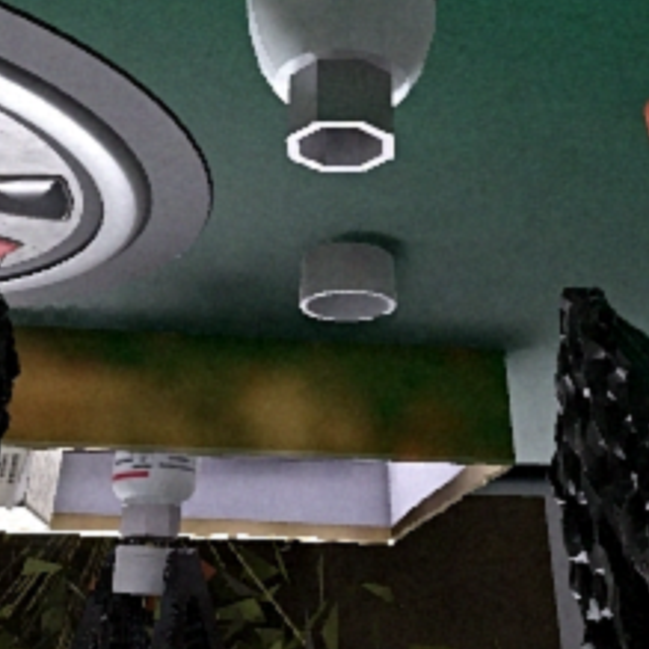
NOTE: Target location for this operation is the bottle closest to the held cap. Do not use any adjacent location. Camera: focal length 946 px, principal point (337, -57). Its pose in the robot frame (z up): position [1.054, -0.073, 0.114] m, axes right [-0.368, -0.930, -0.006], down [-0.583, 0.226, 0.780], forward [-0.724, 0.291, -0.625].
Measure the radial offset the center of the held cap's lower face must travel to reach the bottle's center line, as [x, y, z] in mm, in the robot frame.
[0.1, 3.2, 0.0]

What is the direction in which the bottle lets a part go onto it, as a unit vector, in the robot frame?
[0.00, 0.00, -1.00]

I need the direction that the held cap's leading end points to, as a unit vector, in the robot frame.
[0.07, -0.07, -1.00]

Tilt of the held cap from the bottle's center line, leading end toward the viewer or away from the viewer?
toward

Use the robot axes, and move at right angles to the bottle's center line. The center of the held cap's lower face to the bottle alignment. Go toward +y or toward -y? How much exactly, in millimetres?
+y, 3 mm

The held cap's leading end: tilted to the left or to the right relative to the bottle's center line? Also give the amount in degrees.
right, 1°

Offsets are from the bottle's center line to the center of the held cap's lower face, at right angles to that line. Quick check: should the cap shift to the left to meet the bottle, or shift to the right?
It should shift to the left.

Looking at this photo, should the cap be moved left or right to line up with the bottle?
It should be moved left.
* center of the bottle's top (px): (148, 538)
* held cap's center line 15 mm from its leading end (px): (148, 592)
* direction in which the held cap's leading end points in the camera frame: [0.04, -0.83, 0.55]
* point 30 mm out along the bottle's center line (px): (138, 628)
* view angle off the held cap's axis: 89°
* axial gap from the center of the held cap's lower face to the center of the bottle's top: 3 mm
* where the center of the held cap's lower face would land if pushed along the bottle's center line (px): (155, 538)
